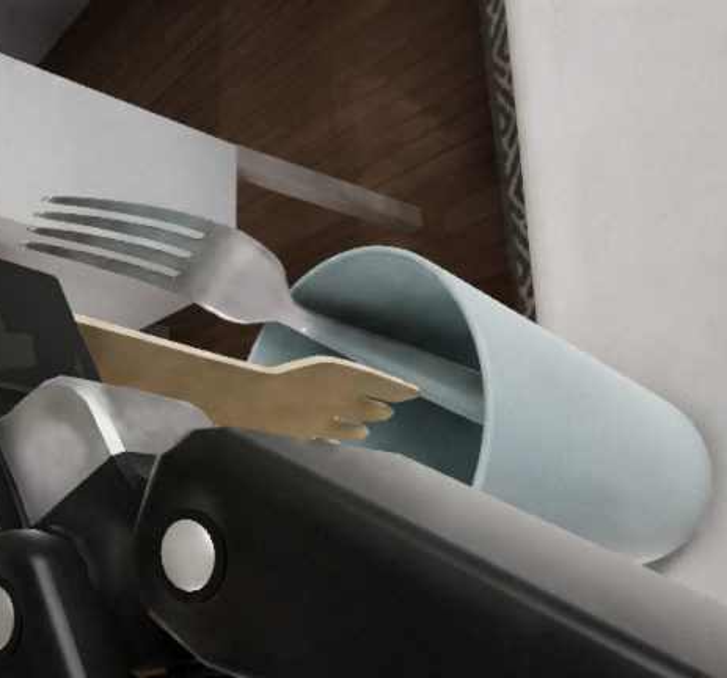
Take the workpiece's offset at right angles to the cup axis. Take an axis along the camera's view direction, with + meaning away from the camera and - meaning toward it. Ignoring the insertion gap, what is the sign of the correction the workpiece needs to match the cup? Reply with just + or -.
+

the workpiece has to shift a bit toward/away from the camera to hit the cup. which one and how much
away, 17.7 mm

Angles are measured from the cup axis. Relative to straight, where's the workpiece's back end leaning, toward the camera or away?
It's leaning toward the camera.
